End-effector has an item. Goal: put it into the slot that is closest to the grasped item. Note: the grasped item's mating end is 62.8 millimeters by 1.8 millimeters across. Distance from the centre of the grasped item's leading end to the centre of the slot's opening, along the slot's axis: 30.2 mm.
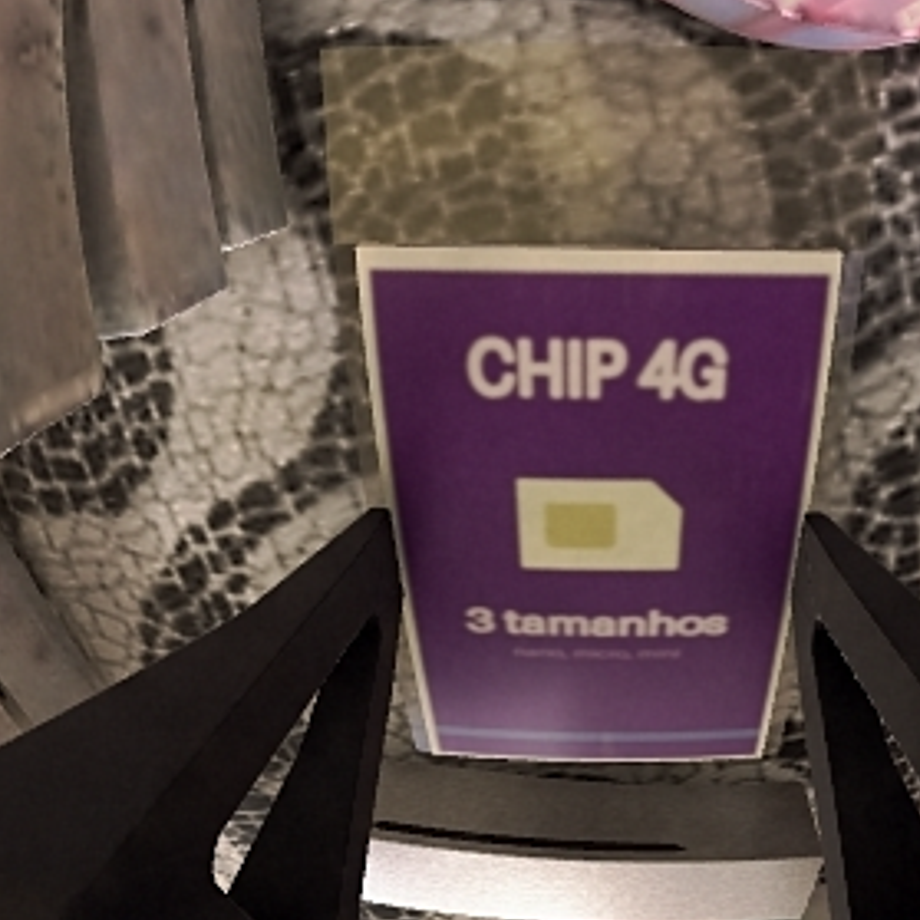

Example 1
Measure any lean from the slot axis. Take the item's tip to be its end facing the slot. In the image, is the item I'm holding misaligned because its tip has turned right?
Yes
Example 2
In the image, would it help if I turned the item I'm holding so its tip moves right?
No
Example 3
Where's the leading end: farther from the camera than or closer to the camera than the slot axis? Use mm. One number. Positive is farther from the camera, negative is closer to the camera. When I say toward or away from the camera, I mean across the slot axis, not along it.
-3.4
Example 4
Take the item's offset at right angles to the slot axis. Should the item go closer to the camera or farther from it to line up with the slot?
Farther
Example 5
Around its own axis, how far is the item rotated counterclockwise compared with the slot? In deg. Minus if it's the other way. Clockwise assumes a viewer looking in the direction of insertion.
0
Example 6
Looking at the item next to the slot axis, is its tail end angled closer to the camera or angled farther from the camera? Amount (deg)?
Closer, 8 deg
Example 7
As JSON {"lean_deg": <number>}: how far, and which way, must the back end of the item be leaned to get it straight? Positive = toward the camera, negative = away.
{"lean_deg": -8}
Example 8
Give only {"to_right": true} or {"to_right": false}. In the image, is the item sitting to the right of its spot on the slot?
{"to_right": true}
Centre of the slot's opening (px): [526, 842]
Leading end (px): [596, 757]
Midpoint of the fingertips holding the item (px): [596, 547]
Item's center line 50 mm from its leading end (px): [596, 539]
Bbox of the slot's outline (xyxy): [366, 822, 688, 852]
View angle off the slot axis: 38 deg
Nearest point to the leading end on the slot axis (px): [528, 740]
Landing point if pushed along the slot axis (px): [587, 858]
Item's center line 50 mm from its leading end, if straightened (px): [617, 513]
